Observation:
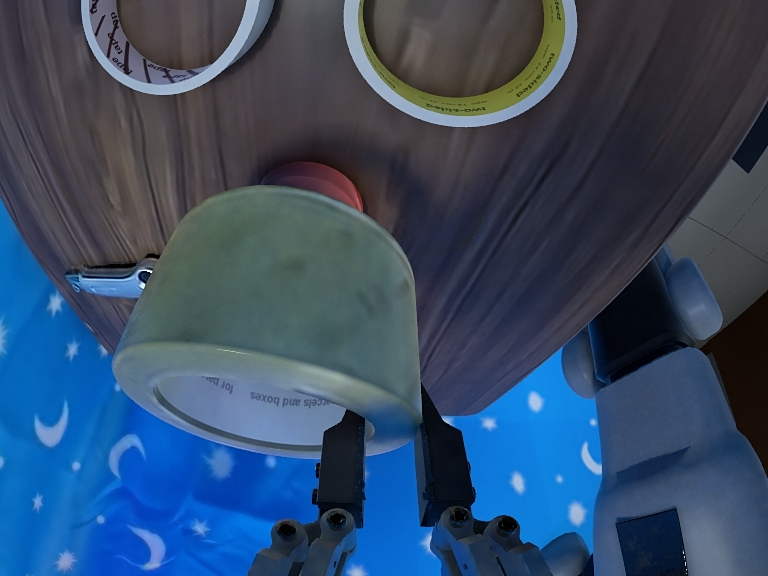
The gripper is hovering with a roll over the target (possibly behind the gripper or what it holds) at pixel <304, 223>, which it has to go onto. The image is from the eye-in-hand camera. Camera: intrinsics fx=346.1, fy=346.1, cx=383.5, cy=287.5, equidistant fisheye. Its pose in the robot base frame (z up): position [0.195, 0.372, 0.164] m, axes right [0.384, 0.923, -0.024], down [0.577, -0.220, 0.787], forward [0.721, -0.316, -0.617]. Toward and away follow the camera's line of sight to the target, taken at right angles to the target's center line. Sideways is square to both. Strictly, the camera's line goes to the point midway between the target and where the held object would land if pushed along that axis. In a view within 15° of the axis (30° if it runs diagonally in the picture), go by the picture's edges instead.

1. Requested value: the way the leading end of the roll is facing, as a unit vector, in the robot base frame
[0.02, -0.03, -1.00]

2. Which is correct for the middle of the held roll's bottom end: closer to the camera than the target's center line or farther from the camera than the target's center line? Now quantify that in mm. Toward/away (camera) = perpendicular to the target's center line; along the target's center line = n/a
Closer, 12.4 mm

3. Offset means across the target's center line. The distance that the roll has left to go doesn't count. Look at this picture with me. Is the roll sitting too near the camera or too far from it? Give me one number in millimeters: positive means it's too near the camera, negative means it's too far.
+12.4 mm

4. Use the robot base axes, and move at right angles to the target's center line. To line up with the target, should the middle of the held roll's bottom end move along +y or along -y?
-y

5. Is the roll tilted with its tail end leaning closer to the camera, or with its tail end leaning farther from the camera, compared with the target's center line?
Closer

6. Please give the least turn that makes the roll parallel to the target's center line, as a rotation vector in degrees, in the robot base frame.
[2, 1, 0]

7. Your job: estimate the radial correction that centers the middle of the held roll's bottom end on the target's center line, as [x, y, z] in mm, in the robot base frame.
[8.8, -8.7, 0.0]
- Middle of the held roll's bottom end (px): [287, 289]
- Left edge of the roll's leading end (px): [171, 260]
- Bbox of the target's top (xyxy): [250, 176, 360, 261]
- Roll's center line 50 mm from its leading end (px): [267, 390]
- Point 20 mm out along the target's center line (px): [297, 246]
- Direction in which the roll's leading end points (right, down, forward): [0.01, -0.77, 0.64]
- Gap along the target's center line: 58.8 mm
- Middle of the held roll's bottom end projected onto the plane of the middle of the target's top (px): [309, 208]
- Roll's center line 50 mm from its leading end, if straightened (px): [266, 391]
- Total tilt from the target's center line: 2 degrees
